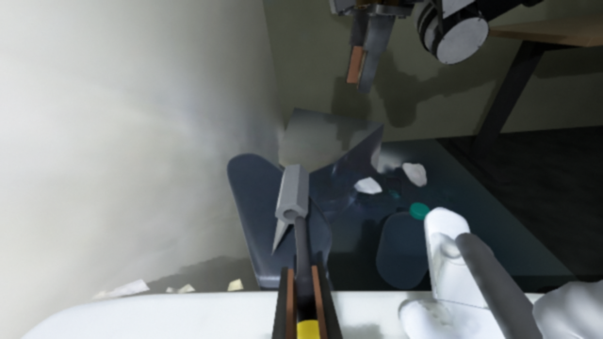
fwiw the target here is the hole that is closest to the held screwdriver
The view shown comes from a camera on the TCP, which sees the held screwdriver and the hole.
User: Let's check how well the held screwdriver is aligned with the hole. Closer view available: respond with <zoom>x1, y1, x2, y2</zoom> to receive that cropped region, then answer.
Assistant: <zoom>240, 160, 340, 260</zoom>
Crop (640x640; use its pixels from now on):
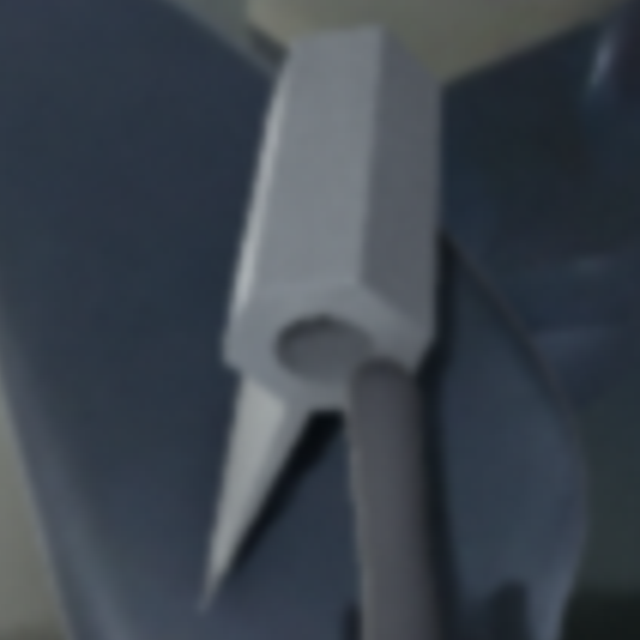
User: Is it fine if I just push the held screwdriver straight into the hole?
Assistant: Not yet. Swing the held screwdriver's rear end 7 degrees left, pivoting on its leading end. Move the held screwdriver 6.9 mm left. Then slide it straight in.
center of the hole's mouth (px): (326, 351)
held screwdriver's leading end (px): (379, 368)
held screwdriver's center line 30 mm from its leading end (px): (398, 595)
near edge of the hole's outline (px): (328, 316)
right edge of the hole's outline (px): (378, 355)
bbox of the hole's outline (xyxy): [274, 316, 378, 384]
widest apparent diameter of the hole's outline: 104 px
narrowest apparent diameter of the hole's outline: 67 px
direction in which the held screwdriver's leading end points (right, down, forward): [-0.07, -0.62, 0.78]
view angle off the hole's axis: 51 degrees
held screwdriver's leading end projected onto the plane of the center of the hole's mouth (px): (380, 361)
